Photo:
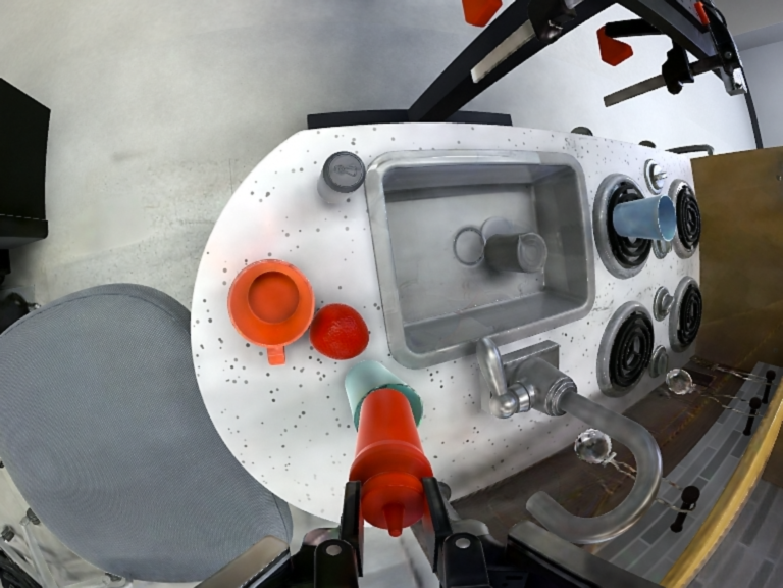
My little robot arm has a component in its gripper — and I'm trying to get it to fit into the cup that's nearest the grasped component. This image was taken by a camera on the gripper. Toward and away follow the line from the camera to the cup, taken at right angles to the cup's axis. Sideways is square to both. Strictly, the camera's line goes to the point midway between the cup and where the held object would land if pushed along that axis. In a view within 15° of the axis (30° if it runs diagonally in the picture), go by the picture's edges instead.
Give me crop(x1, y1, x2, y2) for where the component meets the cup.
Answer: crop(300, 260, 580, 540)
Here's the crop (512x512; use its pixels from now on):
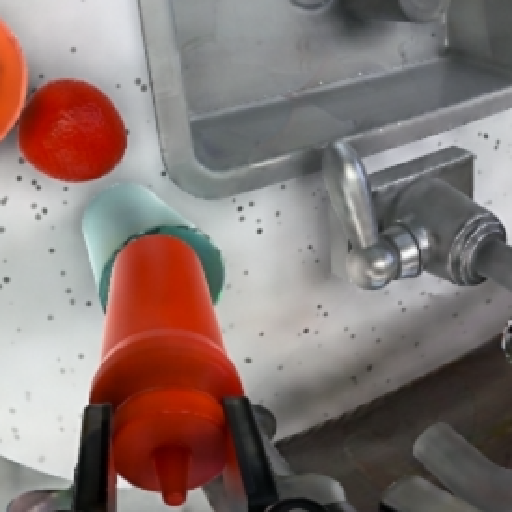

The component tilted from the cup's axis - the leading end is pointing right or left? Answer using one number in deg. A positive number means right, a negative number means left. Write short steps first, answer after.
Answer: Leading end at (157, 273)
50 mm back along its center line: (163, 355)
If it were straight, that would be at (207, 348)
The difference has a component of 40.9 px left
At about 3.64 px/mm, that's 40.9 / 3.64 = 11.2 mm
Its rear end leans asin(11.2 / 50) = 13° that way, so its leading end points right
So: 13

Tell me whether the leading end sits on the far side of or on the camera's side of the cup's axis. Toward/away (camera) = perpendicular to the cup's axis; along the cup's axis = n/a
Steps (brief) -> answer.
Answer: Leading end at (157, 273), cup at (164, 285)
Gap along the axis ≈ 8.7 mm
Pushed straight in, it lands at (150, 263)
Its miss has a component of 25.9 px towards the camera
Scale that way ≈ 2.37 px/mm
Offset = 25.9 / 2.37 = 10.9 mm
So: Camera's side
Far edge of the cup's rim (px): (192, 326)
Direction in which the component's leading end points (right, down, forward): [-0.05, -0.14, 0.99]
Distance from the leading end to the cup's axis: 10.9 mm
